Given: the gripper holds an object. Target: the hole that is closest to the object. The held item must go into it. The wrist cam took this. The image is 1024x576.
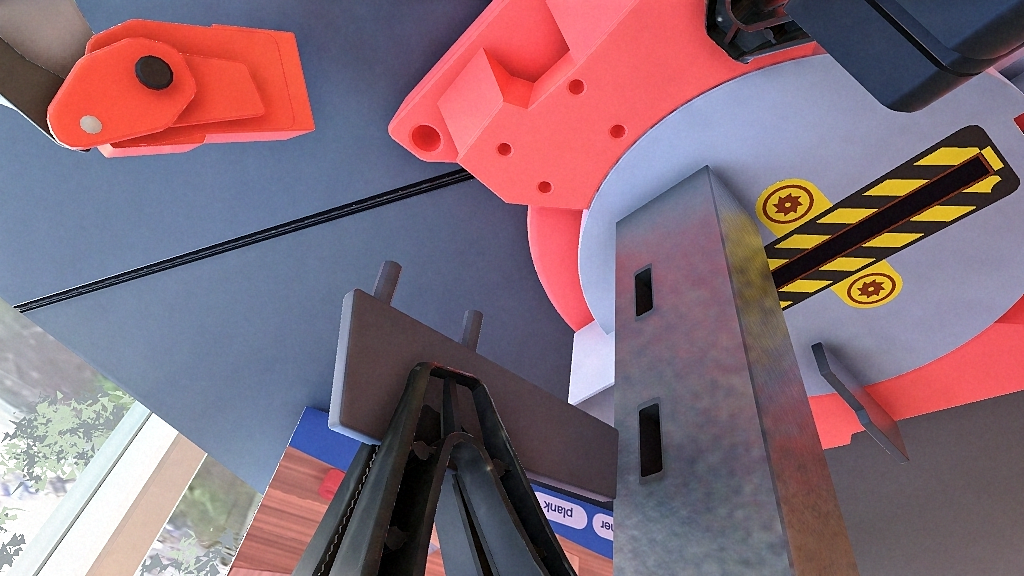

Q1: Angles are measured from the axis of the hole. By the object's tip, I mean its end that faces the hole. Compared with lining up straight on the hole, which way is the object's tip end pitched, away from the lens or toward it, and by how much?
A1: Away from the lens, 4.3°
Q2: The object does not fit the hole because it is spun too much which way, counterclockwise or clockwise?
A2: clockwise
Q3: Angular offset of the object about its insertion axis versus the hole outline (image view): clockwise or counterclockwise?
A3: clockwise
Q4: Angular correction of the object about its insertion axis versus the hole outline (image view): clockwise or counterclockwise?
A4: counterclockwise
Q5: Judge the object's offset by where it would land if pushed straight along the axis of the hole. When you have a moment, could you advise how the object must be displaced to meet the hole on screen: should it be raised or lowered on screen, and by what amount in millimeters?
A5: Raised, 9.6 mm
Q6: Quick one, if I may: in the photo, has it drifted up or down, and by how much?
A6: Down, 9.6 mm
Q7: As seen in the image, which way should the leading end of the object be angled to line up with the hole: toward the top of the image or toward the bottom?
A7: bottom
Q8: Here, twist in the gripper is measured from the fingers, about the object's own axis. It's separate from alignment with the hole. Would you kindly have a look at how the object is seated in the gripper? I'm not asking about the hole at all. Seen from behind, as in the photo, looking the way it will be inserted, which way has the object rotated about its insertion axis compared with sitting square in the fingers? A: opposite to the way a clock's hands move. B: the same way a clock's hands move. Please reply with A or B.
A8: B
